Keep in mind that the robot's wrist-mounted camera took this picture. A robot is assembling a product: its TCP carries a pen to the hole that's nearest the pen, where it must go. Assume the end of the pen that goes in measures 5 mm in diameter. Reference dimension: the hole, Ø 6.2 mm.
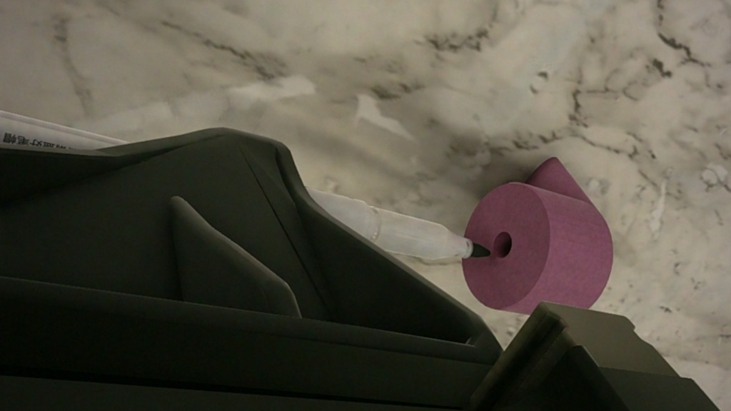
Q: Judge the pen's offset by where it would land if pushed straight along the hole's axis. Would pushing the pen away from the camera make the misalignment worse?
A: Yes
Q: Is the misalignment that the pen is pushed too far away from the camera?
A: Yes
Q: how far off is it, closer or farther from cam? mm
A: farther, 3 mm
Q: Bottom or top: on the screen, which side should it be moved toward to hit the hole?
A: top
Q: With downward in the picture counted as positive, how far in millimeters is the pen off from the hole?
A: +3 mm
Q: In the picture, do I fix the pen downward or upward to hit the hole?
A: Fix it upward in the picture.
